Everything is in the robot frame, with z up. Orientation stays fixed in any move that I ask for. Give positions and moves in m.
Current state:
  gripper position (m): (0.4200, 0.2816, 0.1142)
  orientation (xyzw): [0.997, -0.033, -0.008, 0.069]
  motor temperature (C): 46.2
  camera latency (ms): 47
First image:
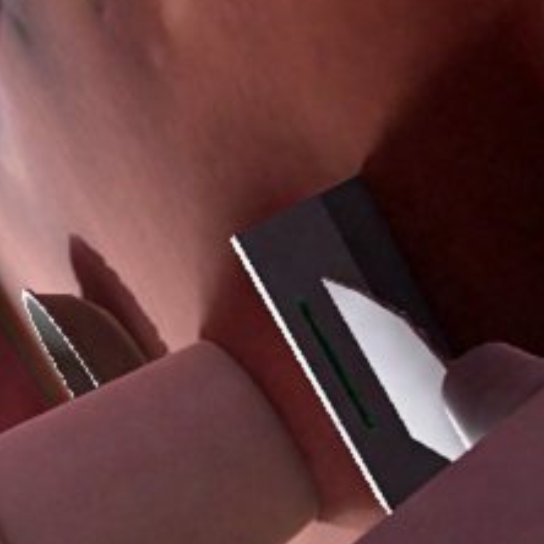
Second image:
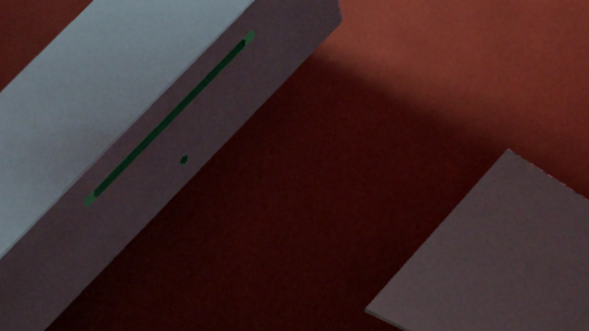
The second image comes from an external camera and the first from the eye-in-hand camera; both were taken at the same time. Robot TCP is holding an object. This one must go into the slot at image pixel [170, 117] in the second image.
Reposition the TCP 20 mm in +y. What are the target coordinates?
(0.4200, 0.3016, 0.1142)
